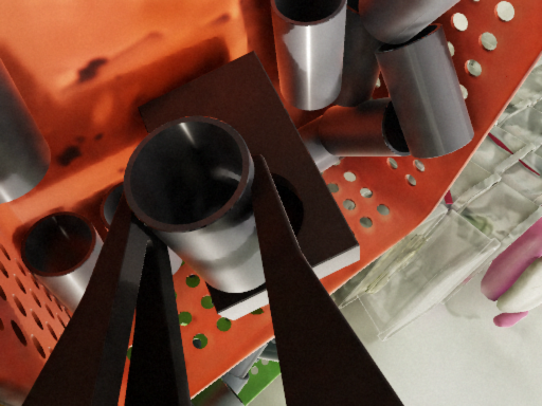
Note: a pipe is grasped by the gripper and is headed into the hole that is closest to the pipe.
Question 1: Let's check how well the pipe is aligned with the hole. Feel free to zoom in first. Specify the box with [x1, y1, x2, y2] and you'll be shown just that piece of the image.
[100, 70, 410, 380]
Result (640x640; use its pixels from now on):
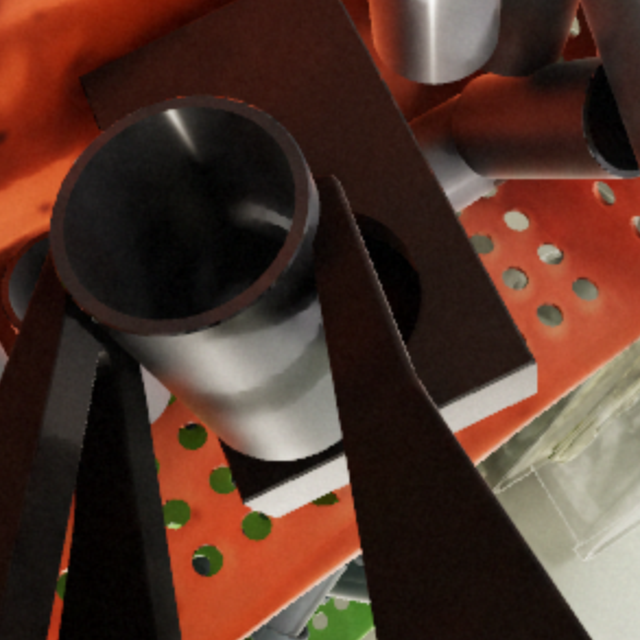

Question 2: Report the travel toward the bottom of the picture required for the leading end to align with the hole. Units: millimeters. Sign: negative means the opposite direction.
-13.7

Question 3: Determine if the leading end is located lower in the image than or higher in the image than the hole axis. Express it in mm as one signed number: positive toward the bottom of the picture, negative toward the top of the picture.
13.7

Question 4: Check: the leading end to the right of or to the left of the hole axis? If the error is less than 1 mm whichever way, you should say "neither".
Left

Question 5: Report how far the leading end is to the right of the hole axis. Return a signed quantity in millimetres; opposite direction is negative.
-5.2

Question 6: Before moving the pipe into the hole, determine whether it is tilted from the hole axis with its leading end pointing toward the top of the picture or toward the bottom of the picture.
Down

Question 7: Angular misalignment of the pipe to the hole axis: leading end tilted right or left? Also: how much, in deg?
Left, 1°

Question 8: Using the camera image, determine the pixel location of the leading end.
(285, 368)

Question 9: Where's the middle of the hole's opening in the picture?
(325, 297)

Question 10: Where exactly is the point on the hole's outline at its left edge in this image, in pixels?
(232, 303)

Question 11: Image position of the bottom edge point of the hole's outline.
(324, 392)

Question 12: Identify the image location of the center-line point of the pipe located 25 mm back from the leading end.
(246, 309)

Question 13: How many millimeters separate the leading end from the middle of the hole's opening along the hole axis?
5.9 mm

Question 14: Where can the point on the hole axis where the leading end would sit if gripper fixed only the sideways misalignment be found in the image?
(317, 287)

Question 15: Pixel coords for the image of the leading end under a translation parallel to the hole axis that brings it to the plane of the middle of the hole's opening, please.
(294, 376)

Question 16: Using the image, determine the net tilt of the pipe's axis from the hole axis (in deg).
5°
